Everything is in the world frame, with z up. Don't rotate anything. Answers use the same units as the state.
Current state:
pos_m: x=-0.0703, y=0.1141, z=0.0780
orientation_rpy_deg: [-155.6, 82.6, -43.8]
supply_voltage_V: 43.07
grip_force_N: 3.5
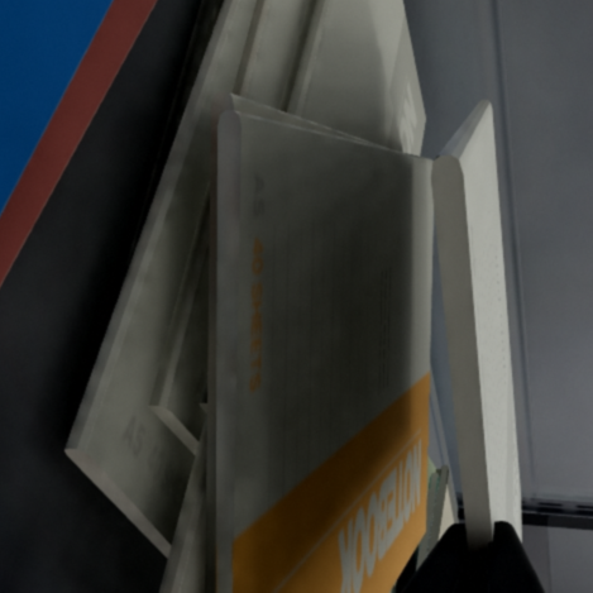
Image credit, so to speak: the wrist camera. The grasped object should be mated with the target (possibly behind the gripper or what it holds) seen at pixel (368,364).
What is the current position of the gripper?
x=-0.0703, y=0.1141, z=0.0780
